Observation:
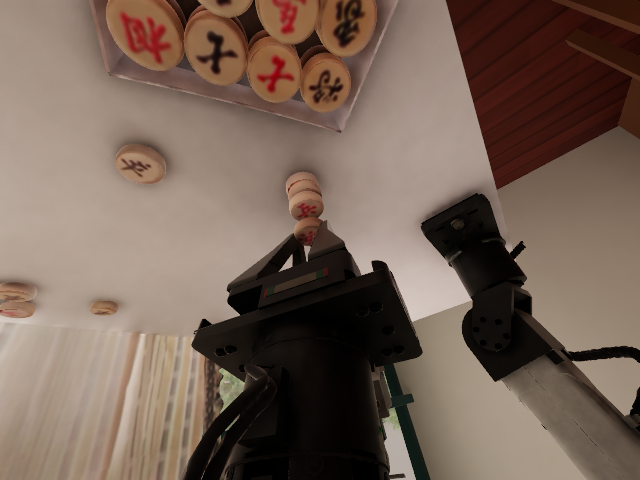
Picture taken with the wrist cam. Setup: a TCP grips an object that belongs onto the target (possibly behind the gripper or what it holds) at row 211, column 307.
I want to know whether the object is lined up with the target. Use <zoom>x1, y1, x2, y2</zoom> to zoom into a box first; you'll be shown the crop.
<zoom>270, 180, 370, 280</zoom>
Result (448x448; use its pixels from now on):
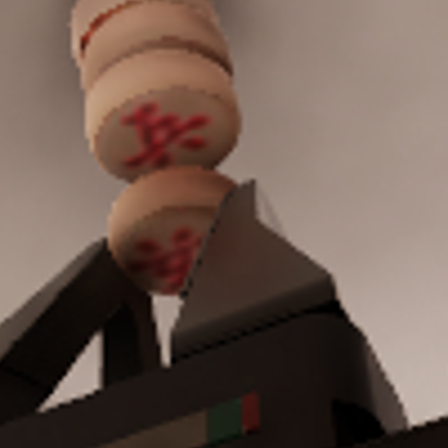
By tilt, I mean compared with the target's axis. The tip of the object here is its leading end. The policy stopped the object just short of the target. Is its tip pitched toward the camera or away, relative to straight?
Its tip is pitched away from the camera.
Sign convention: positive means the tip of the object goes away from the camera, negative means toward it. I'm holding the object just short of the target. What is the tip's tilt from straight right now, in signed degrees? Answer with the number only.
5
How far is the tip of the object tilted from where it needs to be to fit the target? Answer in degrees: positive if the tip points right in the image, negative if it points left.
+3°
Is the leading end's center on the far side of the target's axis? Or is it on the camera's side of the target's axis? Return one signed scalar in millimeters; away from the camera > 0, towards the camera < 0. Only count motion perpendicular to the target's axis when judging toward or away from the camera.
17.1
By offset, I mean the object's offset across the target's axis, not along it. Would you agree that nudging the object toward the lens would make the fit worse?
No
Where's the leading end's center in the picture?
(180, 213)
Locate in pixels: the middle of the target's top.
(168, 142)
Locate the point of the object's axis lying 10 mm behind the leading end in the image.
(185, 254)
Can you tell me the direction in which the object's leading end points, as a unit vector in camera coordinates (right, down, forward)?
[-0.12, -0.77, 0.63]
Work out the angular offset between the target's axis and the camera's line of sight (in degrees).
49
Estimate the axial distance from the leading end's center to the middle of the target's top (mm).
2.3
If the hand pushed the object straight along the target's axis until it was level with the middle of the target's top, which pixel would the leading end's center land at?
(178, 203)
